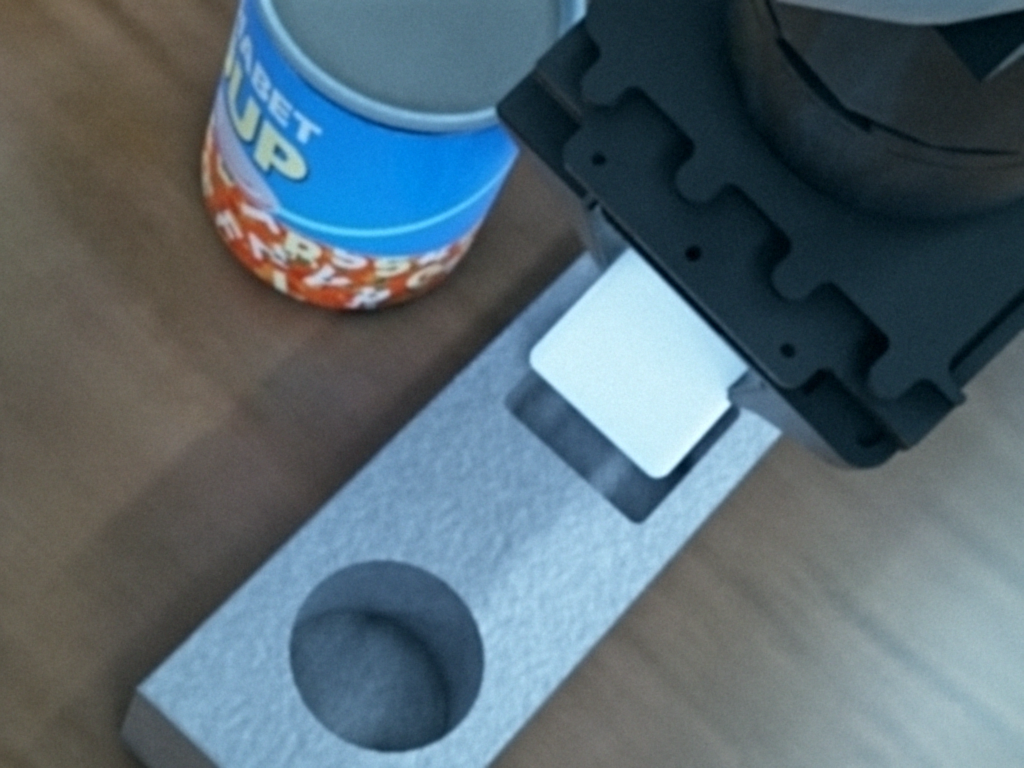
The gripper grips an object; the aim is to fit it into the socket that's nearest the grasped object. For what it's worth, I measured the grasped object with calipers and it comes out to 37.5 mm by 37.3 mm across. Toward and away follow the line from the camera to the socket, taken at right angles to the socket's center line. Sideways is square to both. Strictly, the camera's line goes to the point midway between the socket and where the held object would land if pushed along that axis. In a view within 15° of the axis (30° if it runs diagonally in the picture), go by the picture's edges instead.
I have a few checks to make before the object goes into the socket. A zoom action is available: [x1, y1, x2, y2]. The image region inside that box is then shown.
[290, 60, 840, 610]
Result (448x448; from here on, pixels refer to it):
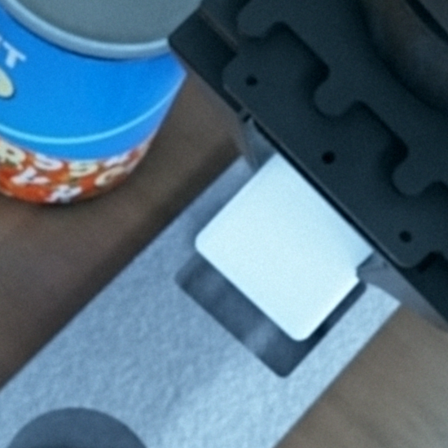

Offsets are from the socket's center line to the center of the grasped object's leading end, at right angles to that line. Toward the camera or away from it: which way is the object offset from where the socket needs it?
Away

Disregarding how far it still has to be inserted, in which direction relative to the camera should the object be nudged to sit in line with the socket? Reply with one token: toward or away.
toward

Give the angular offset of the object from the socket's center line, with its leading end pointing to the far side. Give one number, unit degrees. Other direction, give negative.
5

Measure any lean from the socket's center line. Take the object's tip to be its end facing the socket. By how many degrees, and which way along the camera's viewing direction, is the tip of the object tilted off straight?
5° away from the camera

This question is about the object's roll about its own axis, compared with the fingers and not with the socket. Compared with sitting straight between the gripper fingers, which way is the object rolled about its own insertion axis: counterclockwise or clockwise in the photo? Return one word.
counterclockwise

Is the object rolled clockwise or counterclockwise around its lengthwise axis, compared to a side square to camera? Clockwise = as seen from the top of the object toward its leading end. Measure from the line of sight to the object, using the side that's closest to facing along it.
clockwise

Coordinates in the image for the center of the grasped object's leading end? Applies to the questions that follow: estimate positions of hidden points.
(288,247)

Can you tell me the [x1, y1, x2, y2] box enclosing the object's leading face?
[190, 154, 384, 345]

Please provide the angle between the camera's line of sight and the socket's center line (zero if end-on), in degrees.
30

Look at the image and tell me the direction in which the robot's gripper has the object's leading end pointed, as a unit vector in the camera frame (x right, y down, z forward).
[-0.23, 0.34, 0.91]

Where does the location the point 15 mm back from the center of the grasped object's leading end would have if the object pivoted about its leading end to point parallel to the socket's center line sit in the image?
(308,222)

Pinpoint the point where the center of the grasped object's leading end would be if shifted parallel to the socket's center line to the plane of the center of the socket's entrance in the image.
(285,253)
